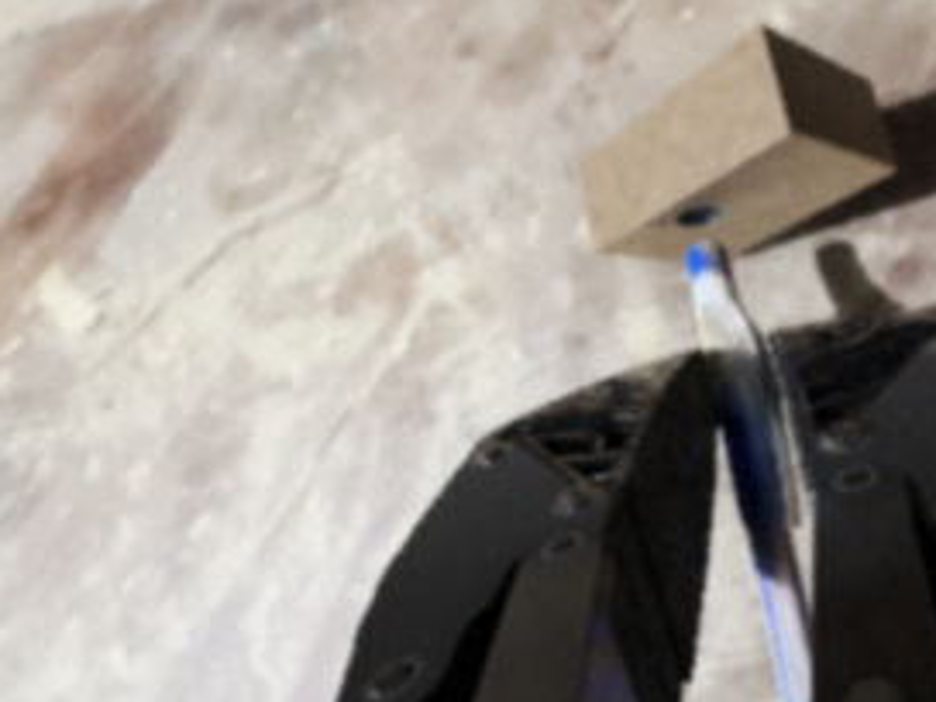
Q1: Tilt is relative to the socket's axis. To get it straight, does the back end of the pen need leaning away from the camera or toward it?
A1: Away from the camera

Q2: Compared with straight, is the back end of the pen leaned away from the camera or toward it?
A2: Toward the camera
